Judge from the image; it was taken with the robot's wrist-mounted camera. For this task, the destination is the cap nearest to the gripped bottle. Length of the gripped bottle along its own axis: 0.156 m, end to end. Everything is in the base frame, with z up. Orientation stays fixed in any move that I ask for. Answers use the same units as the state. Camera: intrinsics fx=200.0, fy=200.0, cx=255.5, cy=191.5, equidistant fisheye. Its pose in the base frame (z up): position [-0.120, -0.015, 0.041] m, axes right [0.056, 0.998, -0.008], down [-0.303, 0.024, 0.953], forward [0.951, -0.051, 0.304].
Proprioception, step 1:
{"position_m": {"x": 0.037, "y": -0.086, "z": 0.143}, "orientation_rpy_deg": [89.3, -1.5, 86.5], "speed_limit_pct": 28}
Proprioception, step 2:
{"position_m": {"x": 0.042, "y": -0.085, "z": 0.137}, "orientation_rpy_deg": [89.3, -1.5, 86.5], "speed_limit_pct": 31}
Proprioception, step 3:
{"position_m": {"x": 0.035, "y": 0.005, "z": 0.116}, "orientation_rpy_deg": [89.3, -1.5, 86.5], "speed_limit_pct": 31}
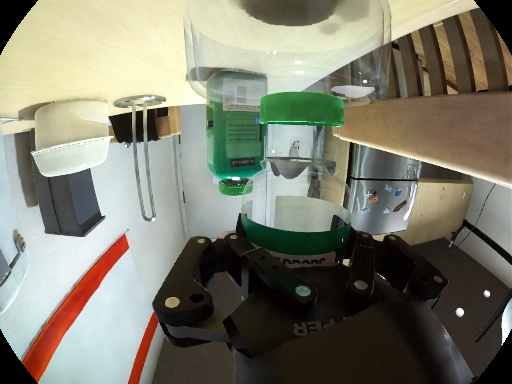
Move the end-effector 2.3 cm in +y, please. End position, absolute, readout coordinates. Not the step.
{"x": 0.035, "y": 0.028, "z": 0.116}
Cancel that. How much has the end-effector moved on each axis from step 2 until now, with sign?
{"x": -0.007, "y": 0.090, "z": -0.021}
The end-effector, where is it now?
{"x": 0.035, "y": 0.005, "z": 0.116}
